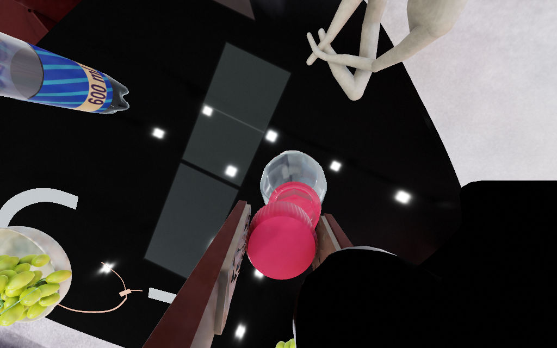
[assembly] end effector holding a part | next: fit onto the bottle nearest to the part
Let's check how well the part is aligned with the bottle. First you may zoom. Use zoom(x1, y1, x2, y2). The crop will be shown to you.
zoom(210, 160, 340, 290)
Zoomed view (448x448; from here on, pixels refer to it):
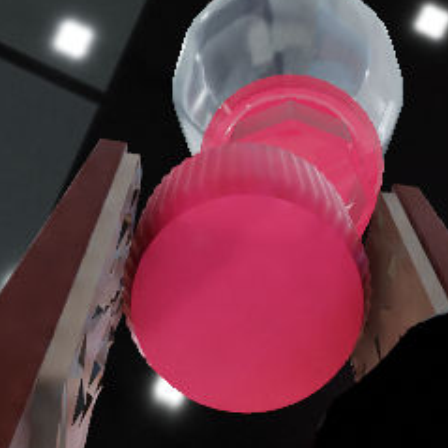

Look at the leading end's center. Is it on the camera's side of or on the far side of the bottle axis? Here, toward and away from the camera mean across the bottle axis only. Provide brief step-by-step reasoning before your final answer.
Leading end at (244, 246), bottle at (292, 200)
Gap along the axis ≈ 6.4 mm
Pushed straight on, it lands at (247, 227)
Its miss has a component of 29.2 px away from the camera
Scale that way ≈ 6.35 px/mm
Offset = 29.2 / 6.35 = 4.6 mm
=> Far side

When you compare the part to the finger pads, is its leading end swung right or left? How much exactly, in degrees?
1° right

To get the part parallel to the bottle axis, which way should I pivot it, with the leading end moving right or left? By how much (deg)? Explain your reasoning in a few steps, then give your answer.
Leading end at (244, 246)
10 mm back along its center line: (246, 281)
If it were straight, that would be at (240, 281)
The difference has a component of 5.6 px right
At about 7.96 px/mm, that's 5.6 / 7.96 = 0.7 mm
Its tail end leans asin(0.7 / 10) = 4° that way, so its leading end points left
=> 4° right
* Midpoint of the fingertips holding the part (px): (246, 244)
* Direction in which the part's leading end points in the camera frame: [0.00, -0.13, 0.99]
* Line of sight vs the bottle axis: 22°
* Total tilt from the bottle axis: 4°
